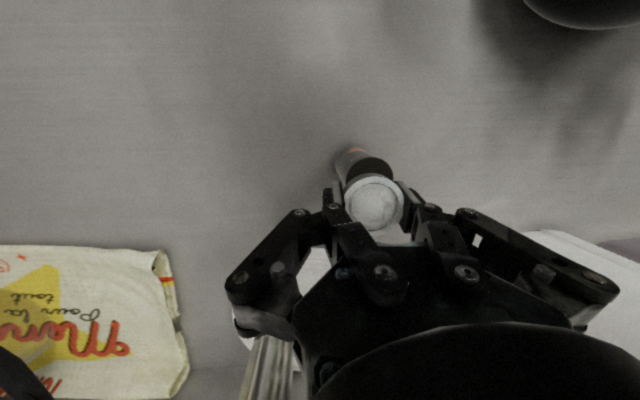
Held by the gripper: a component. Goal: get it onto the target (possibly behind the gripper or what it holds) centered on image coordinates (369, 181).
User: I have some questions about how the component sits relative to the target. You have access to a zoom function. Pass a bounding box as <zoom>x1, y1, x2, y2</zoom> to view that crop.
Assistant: <zoom>290, 120, 420, 250</zoom>
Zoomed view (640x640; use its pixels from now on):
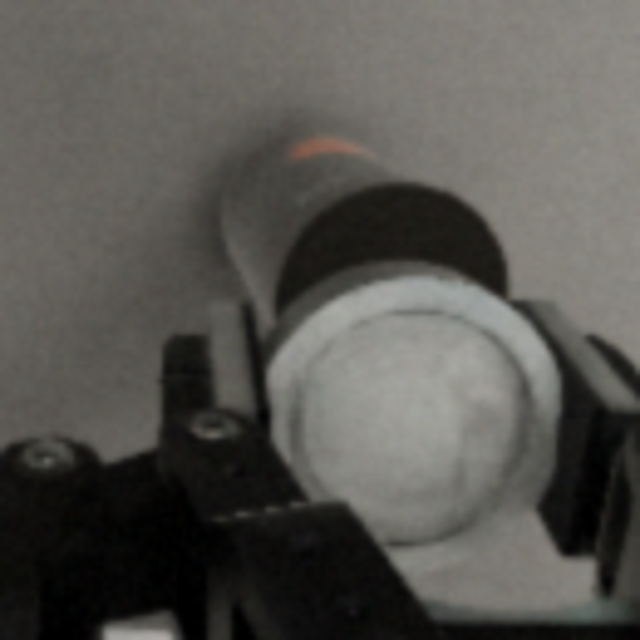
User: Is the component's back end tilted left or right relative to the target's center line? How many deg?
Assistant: 3 degrees left
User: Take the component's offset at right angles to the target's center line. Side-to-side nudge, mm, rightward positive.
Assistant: 8.9 mm
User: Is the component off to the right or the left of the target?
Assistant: It's off to the left.
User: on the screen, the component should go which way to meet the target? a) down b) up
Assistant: b
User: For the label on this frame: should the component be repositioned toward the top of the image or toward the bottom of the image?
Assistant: Top
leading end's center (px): (389, 403)
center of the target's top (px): (391, 301)
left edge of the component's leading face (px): (245, 403)
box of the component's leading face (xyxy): [246, 261, 534, 536]
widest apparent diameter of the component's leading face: 293 px
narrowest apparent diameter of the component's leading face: 271 px
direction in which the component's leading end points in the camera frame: [0.02, -0.27, 0.96]
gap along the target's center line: 35.9 mm
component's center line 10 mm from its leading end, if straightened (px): (408, 429)
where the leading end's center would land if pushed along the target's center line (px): (338, 334)
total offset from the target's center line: 10.5 mm
